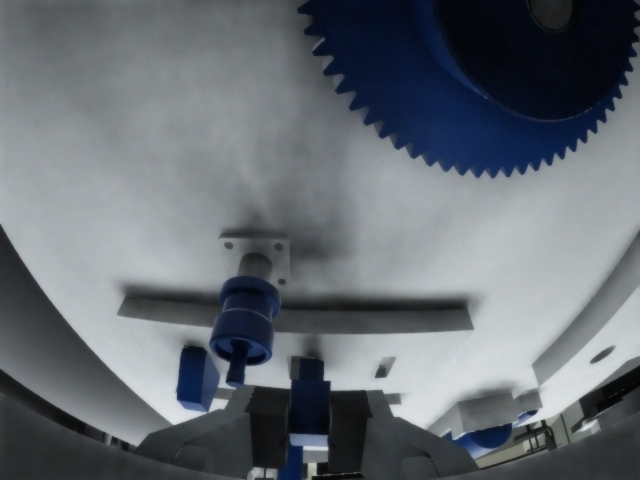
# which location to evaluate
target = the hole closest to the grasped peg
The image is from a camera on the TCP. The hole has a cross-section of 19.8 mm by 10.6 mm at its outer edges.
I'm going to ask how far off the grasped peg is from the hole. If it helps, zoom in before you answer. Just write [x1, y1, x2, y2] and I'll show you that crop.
[240, 320, 400, 480]
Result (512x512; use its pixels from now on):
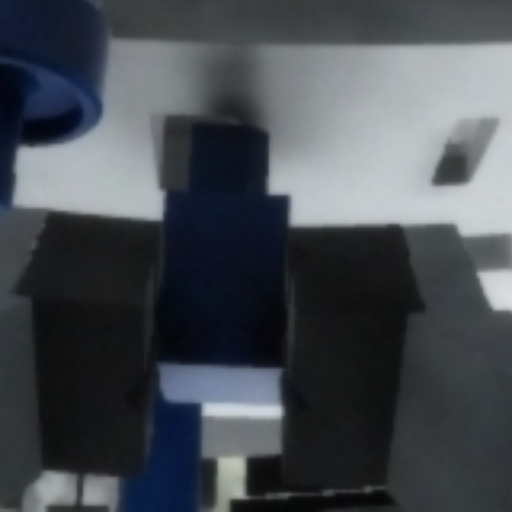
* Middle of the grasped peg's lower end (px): [231, 155]
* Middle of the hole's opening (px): [202, 157]
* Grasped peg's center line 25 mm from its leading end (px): [221, 383]
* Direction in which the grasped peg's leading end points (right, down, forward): [0.03, -0.67, 0.74]
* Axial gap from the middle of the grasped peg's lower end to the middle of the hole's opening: 1.1 mm
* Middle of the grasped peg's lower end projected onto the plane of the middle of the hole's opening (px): [231, 146]
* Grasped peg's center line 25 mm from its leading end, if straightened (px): [225, 382]
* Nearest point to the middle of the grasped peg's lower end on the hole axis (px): [202, 166]

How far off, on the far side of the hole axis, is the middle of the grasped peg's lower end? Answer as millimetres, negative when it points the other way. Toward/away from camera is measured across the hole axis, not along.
-3.1

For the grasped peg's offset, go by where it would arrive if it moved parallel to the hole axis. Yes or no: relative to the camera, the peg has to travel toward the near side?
No

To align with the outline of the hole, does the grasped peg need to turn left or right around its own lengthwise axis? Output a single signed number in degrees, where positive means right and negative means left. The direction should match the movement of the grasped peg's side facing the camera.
0
